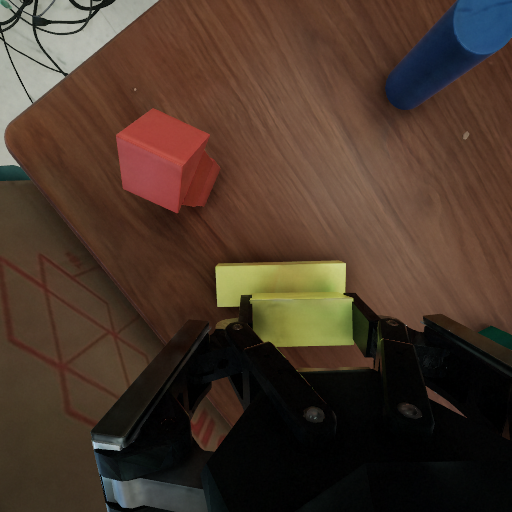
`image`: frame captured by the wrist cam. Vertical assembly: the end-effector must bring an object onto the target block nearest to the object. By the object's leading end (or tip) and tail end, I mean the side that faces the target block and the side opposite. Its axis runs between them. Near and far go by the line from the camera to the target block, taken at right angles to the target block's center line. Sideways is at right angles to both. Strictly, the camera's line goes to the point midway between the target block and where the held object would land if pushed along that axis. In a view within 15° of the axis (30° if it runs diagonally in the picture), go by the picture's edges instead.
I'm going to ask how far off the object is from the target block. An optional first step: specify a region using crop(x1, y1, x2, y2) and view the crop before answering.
crop(100, 130, 410, 440)
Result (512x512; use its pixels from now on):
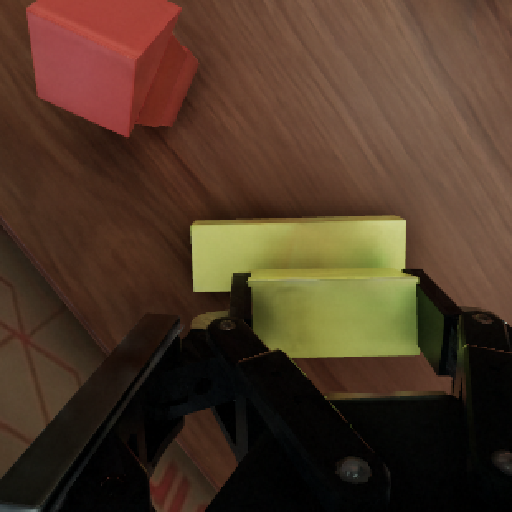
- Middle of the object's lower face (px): (320, 301)
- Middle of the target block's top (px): (298, 256)
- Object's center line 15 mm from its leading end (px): (327, 310)
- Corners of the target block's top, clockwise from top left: (189, 224), (407, 219), (405, 288), (193, 293)
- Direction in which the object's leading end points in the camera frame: [-0.02, -0.01, 1.00]
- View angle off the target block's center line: 16 deg
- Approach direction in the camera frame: [-0.01, -0.14, 0.99]
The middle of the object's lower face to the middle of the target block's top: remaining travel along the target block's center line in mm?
Hard to tell at this size: about 0 to 14 mm. A closer look would settle it.
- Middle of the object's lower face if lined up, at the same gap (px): (299, 258)
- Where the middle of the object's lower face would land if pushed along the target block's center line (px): (319, 298)
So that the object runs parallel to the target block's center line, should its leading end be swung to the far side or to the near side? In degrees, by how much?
7 deg to the near side
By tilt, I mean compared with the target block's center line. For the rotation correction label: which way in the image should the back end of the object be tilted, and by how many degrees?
Left, 3°
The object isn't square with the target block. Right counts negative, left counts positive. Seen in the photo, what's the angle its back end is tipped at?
-3°
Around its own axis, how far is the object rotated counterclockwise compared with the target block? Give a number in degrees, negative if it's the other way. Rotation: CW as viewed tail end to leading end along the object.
-1
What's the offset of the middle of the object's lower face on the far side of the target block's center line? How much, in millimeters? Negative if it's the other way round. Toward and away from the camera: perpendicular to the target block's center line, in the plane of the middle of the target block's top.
+20.1
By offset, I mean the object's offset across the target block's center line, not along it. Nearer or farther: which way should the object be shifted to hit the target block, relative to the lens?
Nearer
